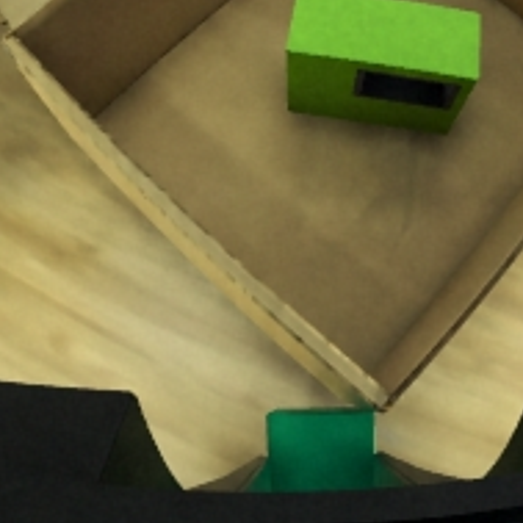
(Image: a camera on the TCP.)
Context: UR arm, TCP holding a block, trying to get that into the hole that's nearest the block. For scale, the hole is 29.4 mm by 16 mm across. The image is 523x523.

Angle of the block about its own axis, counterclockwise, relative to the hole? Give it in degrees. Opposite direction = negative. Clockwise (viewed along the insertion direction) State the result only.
8.6

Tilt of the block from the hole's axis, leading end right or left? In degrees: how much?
Left, 9.4°

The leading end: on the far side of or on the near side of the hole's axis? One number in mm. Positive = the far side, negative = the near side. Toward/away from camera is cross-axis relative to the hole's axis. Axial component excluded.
-7.7

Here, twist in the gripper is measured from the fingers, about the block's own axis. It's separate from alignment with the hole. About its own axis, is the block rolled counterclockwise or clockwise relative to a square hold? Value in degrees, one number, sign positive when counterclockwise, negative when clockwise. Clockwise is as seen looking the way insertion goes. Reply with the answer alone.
7.7

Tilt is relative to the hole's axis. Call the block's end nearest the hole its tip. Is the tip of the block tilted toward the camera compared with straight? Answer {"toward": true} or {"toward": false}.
{"toward": true}

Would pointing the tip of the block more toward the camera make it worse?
Yes
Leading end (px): [322, 410]
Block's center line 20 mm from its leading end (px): [323, 479]
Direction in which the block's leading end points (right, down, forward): [-0.03, -0.95, 0.32]
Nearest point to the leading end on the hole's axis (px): [369, 415]
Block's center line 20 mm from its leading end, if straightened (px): [311, 479]
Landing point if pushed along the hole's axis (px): [367, 74]
